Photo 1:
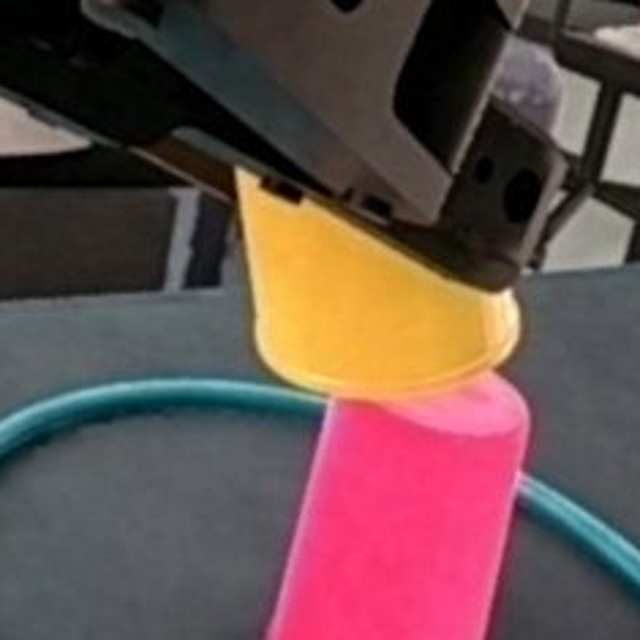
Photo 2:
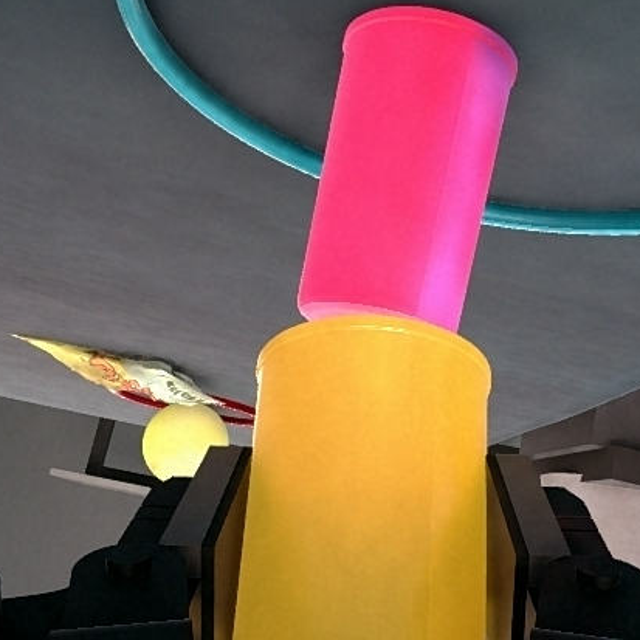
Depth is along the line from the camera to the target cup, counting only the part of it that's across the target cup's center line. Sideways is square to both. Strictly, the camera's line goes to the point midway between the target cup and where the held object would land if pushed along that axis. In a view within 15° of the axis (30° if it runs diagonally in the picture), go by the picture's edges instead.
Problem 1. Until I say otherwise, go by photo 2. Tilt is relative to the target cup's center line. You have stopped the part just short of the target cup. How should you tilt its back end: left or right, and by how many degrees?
Left, 7.2°
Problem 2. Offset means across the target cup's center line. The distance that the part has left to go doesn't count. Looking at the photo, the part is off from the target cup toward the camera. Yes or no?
Yes
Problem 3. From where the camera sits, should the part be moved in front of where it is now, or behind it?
behind
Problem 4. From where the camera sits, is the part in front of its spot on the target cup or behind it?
in front
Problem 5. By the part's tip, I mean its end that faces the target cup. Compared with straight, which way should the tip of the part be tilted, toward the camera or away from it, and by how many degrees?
Toward the camera, 17.6°
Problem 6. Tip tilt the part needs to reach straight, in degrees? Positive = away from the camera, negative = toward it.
-17.6°
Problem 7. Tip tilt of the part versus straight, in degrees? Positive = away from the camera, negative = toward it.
+17.6°
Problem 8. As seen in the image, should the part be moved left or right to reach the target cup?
Left
